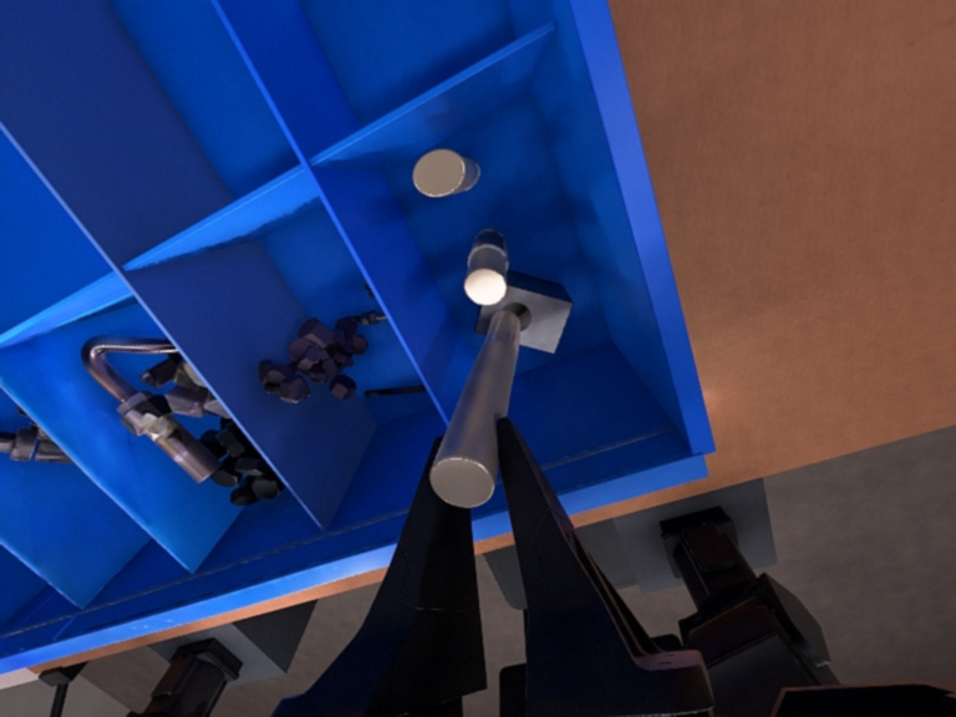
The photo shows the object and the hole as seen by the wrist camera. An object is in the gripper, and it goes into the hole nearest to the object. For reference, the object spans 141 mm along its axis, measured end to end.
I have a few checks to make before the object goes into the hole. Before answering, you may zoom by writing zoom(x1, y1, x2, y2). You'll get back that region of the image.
zoom(440, 270, 570, 400)
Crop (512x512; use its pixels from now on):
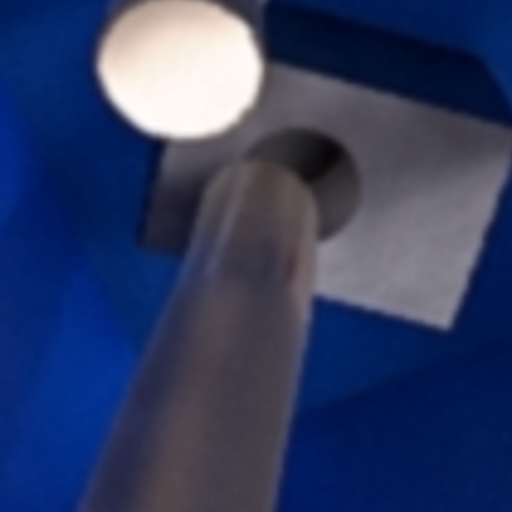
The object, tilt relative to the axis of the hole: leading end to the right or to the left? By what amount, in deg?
6° right
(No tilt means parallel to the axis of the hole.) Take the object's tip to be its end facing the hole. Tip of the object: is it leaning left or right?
Right.
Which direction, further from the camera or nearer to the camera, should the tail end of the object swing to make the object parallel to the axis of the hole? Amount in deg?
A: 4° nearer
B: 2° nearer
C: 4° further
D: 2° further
D
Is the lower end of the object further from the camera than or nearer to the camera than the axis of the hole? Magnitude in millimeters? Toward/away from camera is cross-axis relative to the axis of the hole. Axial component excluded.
0.5 mm further
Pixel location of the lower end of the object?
[260, 213]
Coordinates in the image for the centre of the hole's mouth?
[298, 187]
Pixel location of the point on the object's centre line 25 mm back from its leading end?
[244, 270]
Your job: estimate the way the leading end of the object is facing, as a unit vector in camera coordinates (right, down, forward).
[0.15, -0.40, 0.91]
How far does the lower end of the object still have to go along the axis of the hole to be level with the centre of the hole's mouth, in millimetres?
8.8 mm
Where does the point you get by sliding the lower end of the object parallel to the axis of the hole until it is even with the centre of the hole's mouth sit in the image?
[259, 195]
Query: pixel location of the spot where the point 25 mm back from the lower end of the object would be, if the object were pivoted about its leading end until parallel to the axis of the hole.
[265, 274]
